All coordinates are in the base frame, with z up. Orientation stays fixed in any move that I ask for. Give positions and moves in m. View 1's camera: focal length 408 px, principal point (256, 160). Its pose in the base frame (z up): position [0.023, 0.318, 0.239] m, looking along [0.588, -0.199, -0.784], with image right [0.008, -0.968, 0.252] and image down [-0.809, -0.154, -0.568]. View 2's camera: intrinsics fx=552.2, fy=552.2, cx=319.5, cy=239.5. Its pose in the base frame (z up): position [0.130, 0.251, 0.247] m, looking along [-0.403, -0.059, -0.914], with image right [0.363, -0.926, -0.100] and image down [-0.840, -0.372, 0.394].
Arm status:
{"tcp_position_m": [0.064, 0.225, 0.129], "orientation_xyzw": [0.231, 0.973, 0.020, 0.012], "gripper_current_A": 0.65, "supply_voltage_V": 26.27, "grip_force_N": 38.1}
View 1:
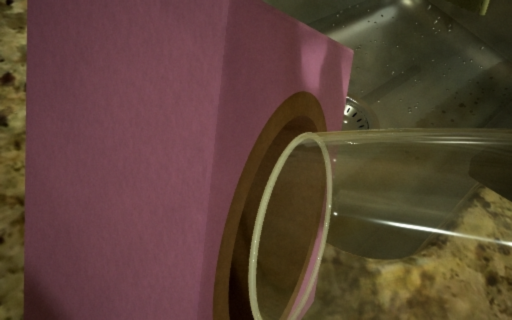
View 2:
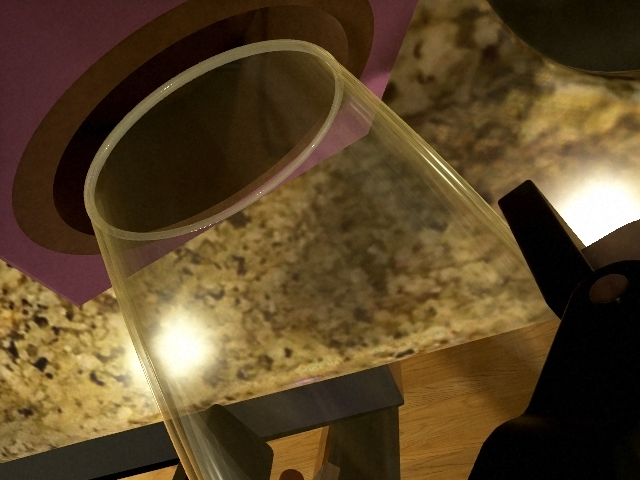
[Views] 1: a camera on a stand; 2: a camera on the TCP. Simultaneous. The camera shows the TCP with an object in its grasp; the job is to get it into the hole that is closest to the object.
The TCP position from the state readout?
[0.064, 0.225, 0.129]
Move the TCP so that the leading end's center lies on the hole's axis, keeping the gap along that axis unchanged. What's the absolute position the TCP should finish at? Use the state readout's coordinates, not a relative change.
[0.064, 0.225, 0.129]
